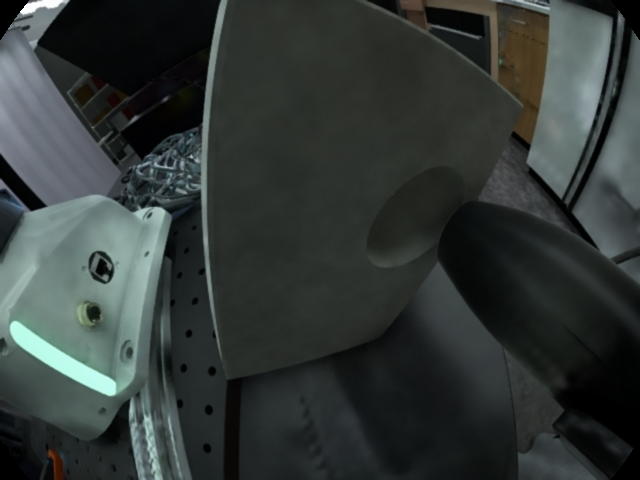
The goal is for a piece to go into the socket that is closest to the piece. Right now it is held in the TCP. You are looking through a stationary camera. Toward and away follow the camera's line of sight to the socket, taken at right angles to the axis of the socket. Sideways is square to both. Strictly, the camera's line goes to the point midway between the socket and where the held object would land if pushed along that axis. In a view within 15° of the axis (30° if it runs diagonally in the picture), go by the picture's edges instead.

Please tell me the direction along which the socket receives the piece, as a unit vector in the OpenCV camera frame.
[-0.39, -0.66, 0.65]

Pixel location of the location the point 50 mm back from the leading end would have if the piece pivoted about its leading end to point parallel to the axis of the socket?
(553, 343)

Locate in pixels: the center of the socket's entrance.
(420, 222)

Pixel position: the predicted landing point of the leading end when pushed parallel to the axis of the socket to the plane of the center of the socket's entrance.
(450, 223)

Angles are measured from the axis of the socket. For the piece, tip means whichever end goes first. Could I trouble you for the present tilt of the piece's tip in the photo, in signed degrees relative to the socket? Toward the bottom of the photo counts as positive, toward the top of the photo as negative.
+10°

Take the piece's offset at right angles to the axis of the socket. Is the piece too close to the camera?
No.

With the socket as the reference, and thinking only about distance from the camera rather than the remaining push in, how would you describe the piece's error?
Further from the camera than the target

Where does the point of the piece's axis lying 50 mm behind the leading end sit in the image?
(574, 320)

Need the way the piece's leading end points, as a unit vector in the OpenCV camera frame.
[-0.45, -0.50, 0.74]

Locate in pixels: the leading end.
(457, 231)

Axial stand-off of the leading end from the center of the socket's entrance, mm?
4.2 mm

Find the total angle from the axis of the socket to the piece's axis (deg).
11°
